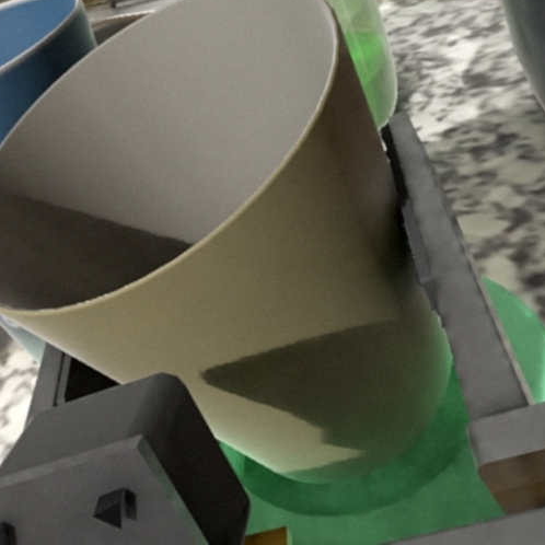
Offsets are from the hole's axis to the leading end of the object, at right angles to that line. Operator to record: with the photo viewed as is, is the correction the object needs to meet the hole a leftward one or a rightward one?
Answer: Leftward
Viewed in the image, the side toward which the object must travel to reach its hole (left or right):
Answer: Left
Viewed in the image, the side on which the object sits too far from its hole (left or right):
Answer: Right
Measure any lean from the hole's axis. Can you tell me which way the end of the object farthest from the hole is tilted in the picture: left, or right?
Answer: Left
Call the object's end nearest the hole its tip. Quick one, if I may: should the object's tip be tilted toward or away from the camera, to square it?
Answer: Toward
